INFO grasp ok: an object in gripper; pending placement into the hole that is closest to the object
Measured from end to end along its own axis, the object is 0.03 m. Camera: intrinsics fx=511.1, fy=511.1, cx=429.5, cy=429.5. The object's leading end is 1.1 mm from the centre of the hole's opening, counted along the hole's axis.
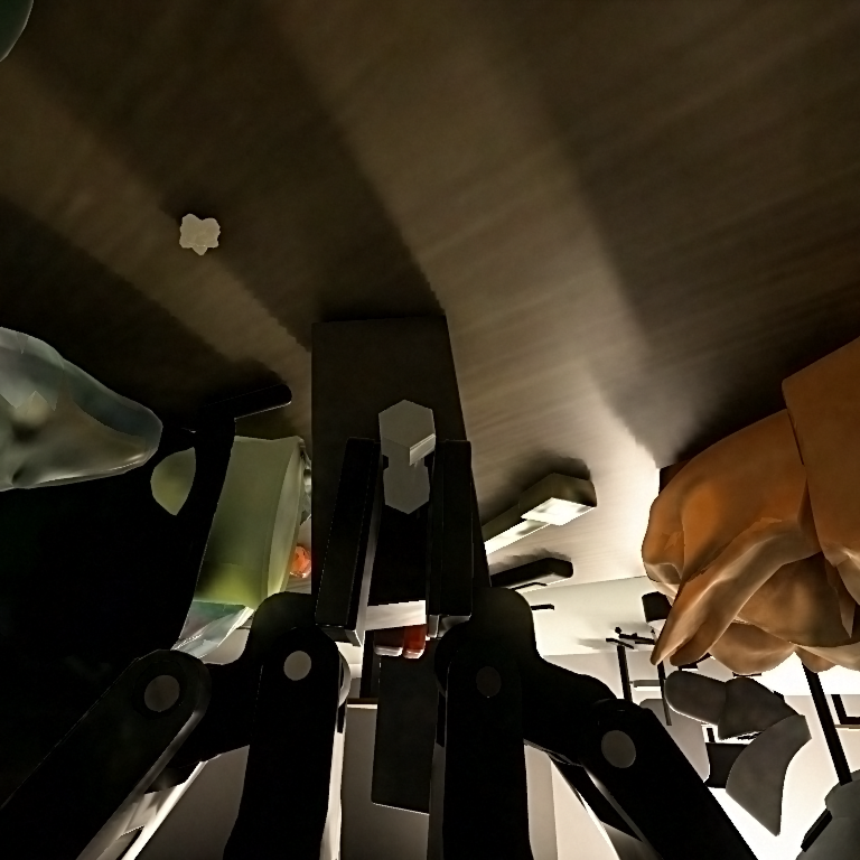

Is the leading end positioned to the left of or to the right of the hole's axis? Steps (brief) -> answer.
Leading end at (406, 491), hole at (395, 506)
Gap along the axis ≈ 1.1 mm
Pushed straight in, it lands at (406, 493)
Its miss has a component of 11.1 px to the right
Scale that way ≈ 4.23 px/mm
Offset = 11.1 / 4.23 = 2.6 mm
Answer: right
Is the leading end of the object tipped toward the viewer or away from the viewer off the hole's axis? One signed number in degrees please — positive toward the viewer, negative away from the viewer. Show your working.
Leading end at (406, 491)
20 mm back along its center line: (406, 449)
If it were straight, that would be at (405, 453)
The difference has a component of 3.7 px away from the viewer
At about 4.37 px/mm, that's 3.7 / 4.37 = 0.8 mm
Its back end leans asin(0.8 / 20) = 2° that way, so its leading end points toward the viewer
Answer: 2
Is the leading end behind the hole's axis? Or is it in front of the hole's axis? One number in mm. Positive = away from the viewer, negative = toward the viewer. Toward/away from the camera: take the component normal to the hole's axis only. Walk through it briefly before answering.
Leading end at (406, 491), hole at (395, 506)
Gap along the axis ≈ 1.1 mm
Pushed straight in, it lands at (406, 493)
Its miss has a component of 12.3 px away from the viewer
Scale that way ≈ 3.95 px/mm
Offset = 12.3 / 3.95 = 3.1 mm
Answer: 3.1
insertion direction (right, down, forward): [-0.04, 0.50, 0.87]
